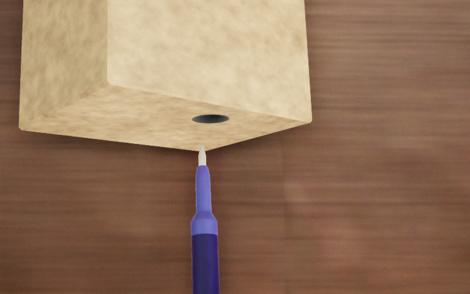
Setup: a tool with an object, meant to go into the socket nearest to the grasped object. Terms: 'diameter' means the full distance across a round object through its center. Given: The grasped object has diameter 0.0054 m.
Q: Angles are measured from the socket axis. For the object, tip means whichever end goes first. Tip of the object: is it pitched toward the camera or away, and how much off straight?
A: Away, 11°

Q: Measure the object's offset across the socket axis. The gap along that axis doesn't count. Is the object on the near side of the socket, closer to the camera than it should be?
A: No

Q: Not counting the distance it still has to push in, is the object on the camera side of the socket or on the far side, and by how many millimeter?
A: On the far side, 2.7 mm.

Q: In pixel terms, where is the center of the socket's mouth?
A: [210, 119]

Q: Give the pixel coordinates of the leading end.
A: [201, 145]

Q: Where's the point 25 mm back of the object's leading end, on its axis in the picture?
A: [205, 261]

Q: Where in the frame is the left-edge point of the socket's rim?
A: [193, 119]

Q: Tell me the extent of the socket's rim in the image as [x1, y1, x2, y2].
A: [193, 114, 227, 123]

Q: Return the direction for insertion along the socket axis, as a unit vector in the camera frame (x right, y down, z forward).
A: [-0.04, -0.98, 0.19]

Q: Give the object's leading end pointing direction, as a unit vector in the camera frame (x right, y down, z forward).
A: [-0.05, -0.93, 0.38]

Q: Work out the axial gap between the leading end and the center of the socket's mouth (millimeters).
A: 5.0 mm

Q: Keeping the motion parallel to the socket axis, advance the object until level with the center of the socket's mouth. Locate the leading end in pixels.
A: [201, 122]

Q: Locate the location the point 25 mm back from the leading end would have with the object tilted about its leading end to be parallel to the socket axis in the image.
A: [205, 263]

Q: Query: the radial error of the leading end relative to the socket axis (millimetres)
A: 3.4 mm
